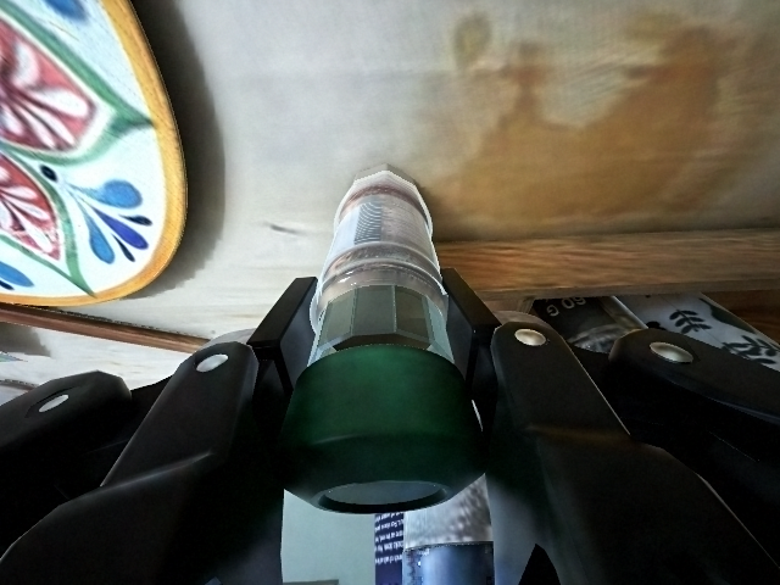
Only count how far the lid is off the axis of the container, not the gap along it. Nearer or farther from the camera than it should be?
farther
